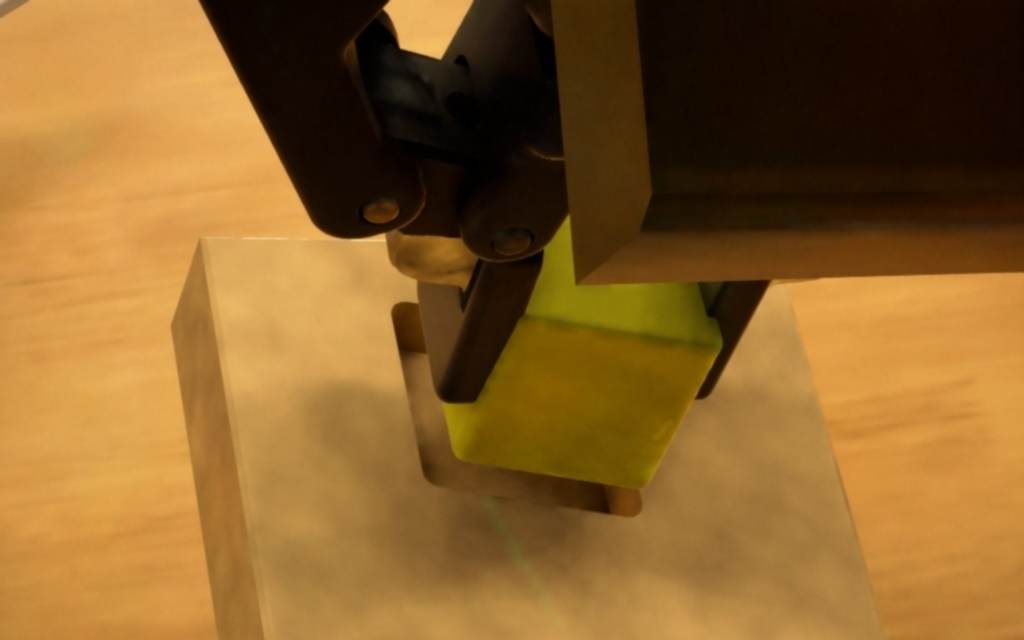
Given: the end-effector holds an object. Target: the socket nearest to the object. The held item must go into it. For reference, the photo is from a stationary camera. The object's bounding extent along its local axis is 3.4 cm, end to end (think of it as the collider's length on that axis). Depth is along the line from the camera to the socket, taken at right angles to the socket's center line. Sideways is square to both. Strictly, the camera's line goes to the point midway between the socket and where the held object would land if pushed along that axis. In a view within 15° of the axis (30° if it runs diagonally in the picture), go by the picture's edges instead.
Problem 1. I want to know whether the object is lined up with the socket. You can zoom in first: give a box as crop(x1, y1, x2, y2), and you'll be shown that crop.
crop(240, 210, 670, 640)
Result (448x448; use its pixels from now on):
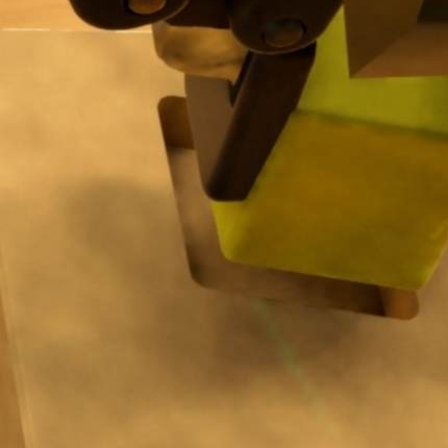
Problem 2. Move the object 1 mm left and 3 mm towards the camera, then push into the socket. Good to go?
No. That move goes the wrong way. Shift the object 1 mm left and 3 mm away from the camera. Then slide it straight in.
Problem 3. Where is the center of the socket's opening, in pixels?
(287, 206)
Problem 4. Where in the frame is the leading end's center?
(305, 191)
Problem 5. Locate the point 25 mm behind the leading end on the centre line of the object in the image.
(356, 81)
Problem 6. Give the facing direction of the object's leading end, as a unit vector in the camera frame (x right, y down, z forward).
[-0.26, 0.59, 0.77]
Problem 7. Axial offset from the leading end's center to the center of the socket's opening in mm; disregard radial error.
9 mm
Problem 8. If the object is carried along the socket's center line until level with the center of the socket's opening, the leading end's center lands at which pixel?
(288, 226)
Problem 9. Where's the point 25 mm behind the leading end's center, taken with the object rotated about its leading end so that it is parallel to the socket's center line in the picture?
(359, 83)
